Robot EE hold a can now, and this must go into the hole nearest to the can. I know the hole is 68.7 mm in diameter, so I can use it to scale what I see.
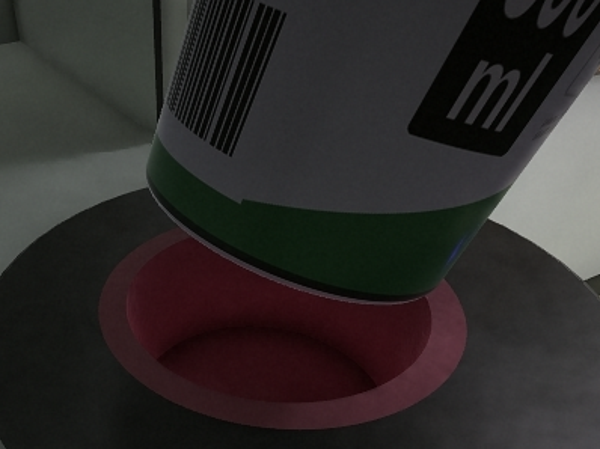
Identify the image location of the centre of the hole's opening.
[270, 296]
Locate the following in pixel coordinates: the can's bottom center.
[285, 221]
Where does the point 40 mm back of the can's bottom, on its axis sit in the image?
[386, 14]
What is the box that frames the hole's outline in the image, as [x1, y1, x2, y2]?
[126, 225, 431, 402]
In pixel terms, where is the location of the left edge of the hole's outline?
[130, 284]
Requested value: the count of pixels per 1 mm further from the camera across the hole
2.5
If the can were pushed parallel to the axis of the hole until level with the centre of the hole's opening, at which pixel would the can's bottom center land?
[277, 288]
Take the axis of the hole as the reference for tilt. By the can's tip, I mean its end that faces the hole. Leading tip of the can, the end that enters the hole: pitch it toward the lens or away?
Away
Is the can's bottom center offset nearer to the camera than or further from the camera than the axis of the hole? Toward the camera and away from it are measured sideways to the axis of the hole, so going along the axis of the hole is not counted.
further
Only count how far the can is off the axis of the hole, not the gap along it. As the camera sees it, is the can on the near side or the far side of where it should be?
the far side
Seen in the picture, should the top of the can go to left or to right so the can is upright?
left
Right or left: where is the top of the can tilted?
right
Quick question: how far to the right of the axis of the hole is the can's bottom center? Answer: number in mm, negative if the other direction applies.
1.2
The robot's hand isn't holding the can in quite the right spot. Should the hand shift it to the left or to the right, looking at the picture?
It should shift it to the left.
